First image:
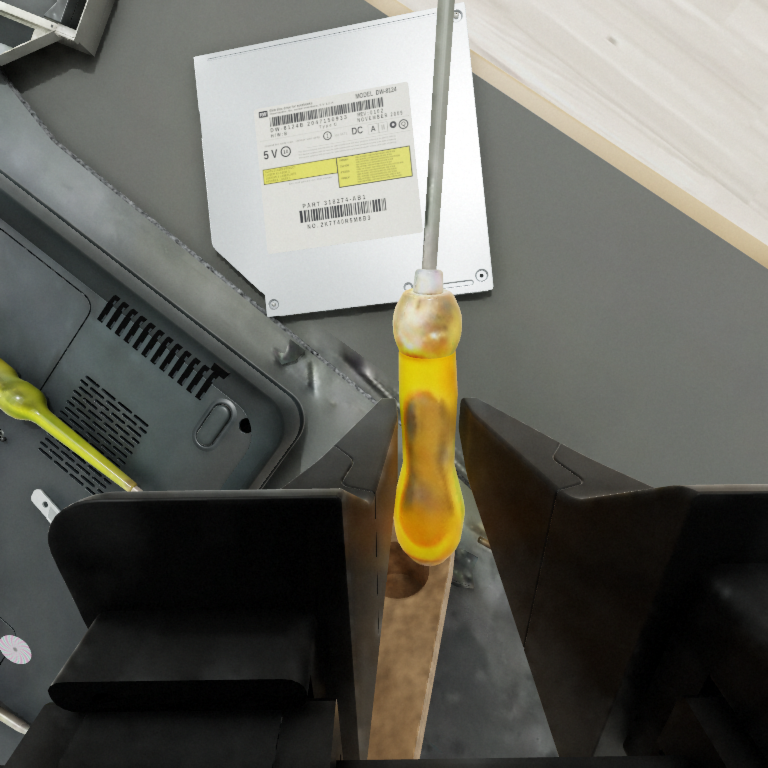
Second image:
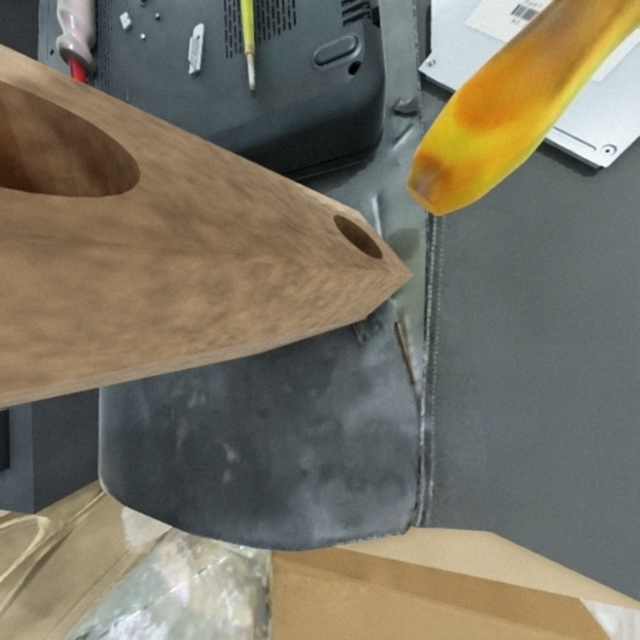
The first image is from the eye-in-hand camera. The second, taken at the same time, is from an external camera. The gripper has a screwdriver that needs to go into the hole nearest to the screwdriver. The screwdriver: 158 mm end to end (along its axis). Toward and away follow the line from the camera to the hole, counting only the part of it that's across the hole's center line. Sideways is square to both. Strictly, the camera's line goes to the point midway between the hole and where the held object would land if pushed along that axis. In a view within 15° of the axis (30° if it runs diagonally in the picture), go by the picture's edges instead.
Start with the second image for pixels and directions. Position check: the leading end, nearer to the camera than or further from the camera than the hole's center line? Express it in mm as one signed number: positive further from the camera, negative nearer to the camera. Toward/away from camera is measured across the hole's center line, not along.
-10.5
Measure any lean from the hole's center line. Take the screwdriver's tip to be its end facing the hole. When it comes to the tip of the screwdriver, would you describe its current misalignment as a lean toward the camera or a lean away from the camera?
Toward
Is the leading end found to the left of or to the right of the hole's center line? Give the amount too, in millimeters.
right, 7.7 mm
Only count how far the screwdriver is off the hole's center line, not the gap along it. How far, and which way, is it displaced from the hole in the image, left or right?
7.7 mm right
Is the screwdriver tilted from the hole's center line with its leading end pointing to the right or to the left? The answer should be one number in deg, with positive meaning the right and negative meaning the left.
-2
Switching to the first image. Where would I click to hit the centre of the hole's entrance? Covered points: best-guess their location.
[396, 567]
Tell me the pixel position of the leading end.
[427, 552]
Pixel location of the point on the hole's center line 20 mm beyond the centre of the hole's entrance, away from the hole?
[396, 529]
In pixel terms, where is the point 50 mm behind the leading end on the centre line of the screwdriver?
[430, 408]
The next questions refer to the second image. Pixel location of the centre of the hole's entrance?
[359, 236]
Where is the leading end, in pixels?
[421, 201]
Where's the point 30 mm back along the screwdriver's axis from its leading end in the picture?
[554, 59]
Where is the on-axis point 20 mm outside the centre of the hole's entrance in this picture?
[402, 181]
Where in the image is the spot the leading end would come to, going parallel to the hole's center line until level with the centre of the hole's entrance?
[370, 258]
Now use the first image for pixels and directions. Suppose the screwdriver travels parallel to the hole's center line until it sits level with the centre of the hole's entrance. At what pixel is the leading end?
[426, 589]
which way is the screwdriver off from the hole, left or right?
right
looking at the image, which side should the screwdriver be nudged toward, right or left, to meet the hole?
left
